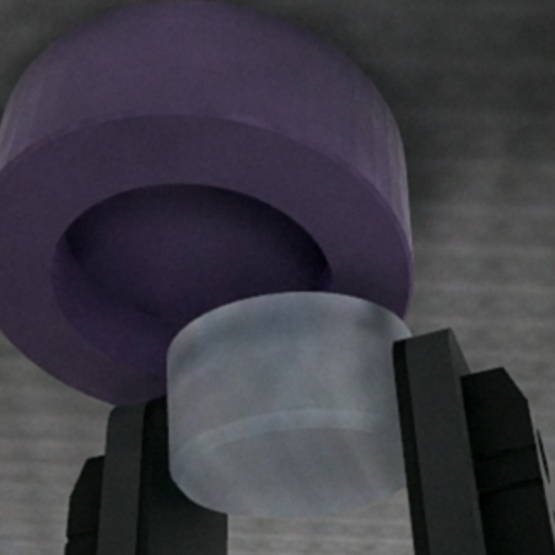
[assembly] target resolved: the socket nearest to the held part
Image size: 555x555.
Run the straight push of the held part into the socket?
No. Tilt the held part's rear end 6 degrees to the left and 12 degrees toward the viewer, pivoting on its leading end. Move the held part 12.6 mm to the left and 7.1 mm toward the viewer. Then guide it straight in.

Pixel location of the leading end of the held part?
[289, 356]

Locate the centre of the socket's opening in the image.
[193, 292]

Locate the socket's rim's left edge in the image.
[51, 283]

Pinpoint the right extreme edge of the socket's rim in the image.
[333, 301]

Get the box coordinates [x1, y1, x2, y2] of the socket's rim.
[51, 183, 334, 380]

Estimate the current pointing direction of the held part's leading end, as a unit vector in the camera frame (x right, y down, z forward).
[-0.08, -0.90, 0.43]

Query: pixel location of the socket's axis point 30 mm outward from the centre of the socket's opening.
[172, 497]

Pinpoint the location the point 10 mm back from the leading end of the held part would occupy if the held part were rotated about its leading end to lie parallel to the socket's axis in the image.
[288, 419]

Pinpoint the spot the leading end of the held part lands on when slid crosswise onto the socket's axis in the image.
[191, 312]

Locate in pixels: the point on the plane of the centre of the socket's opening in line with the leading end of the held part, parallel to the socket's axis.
[290, 336]

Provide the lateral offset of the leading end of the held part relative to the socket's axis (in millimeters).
14.5
